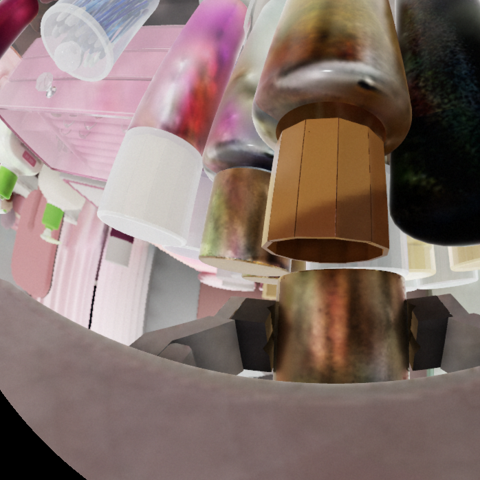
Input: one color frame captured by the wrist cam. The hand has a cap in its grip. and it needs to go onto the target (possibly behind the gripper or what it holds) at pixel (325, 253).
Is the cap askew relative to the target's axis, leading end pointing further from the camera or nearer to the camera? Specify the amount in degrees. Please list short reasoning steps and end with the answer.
Leading end at (341, 283)
30 mm back along its center line: (341, 376)
If it were straight, that would be at (339, 375)
The difference has a component of 2.2 px nearer to the camera
At about 0.69 px/mm, that's 2.2 / 0.69 = 3.2 mm
Its back end leans asin(3.2 / 30) = 6° that way, so its leading end points further from the camera
Answer: further, 6°
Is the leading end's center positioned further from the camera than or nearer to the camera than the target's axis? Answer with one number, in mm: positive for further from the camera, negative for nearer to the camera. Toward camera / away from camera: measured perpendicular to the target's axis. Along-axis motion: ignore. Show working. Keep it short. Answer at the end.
Leading end at (341, 283), target at (325, 253)
Gap along the axis ≈ 6.6 mm
Pushed straight on, it lands at (341, 263)
Its miss has a component of 9.9 px further from the camera
Scale that way ≈ 0.61 px/mm
Offset = 9.9 / 0.61 = 16.2 mm
Answer: 16.2
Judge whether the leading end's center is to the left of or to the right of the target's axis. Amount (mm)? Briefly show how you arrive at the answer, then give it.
Leading end at (341, 283), target at (325, 253)
Gap along the axis ≈ 6.6 mm
Pushed straight on, it lands at (341, 263)
Its miss has a component of 15.8 px to the right
Scale that way ≈ 3.41 px/mm
Offset = 15.8 / 3.41 = 4.6 mm
Answer: right, 4.6 mm
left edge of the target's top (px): (263, 250)
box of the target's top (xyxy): [262, 237, 389, 264]
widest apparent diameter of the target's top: 127 px
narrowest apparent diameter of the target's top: 27 px
